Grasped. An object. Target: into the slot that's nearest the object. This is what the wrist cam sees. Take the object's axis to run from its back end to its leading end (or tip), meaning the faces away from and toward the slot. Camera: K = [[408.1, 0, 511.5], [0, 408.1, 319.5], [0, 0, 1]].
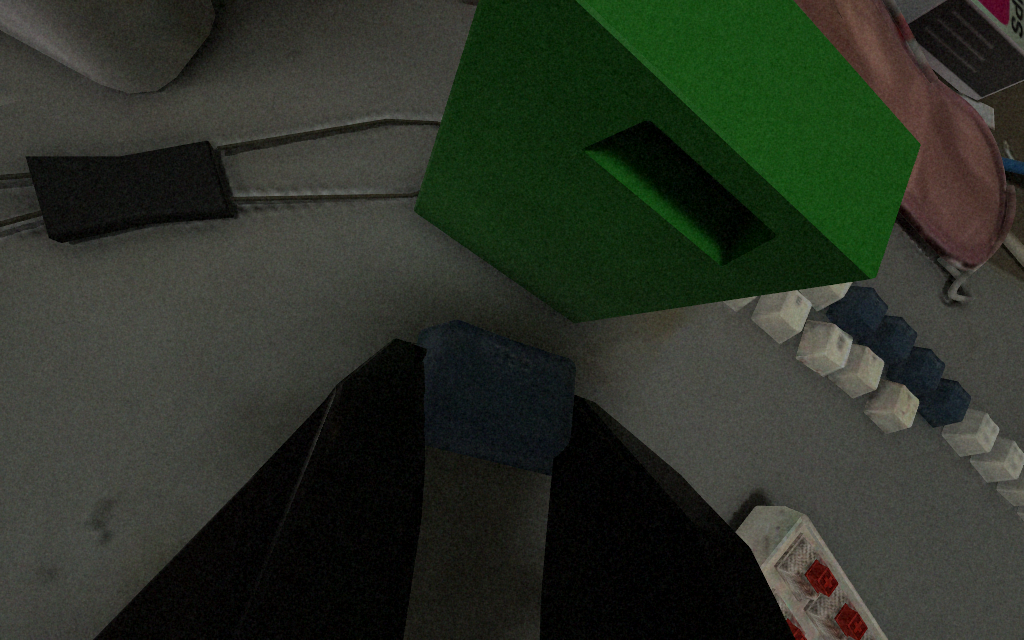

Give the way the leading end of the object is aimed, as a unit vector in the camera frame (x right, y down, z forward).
[0.16, -0.87, 0.47]
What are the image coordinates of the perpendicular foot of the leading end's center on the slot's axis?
(596, 368)
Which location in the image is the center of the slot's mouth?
(683, 197)
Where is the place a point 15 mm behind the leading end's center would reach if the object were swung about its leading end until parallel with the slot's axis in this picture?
(460, 424)
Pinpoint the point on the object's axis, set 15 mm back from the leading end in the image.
(490, 433)
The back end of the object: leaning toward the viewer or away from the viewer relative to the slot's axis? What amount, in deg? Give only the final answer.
toward, 13 deg
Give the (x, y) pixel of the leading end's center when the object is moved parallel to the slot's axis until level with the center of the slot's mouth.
(583, 212)
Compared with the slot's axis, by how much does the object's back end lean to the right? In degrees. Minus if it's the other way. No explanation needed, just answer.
19
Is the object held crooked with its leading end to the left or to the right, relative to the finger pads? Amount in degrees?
left, 2 deg
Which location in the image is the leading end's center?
(507, 344)
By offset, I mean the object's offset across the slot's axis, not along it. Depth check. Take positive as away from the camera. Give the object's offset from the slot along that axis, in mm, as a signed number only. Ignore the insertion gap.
+15.3
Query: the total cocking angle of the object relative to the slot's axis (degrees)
23 deg
